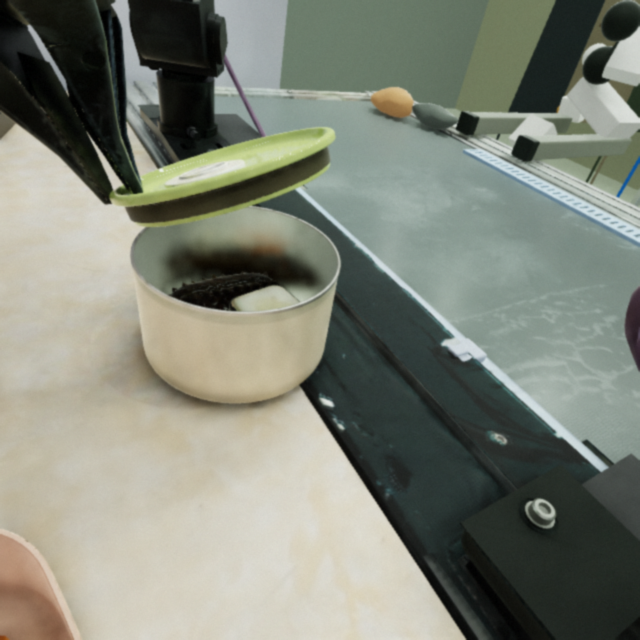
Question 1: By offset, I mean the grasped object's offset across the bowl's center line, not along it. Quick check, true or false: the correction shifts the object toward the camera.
True
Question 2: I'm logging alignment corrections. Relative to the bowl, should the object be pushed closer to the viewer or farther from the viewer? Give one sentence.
It should be pushed closer to the viewer.
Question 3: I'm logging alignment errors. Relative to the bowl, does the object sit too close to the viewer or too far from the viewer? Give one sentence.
It sits too far from the viewer.
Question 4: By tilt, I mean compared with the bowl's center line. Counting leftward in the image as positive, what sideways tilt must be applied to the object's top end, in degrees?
-21°
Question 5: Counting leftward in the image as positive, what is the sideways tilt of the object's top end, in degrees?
21°
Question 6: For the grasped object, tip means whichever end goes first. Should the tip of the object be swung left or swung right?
It should be swung left.
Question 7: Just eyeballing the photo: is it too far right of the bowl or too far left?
It's too far left.
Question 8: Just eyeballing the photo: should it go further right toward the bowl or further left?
It should go further right.
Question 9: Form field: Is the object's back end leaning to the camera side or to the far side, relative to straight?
The back end leans 13° to the far side.
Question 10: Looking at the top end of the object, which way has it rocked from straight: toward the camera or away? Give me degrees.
Away from the camera, 13°
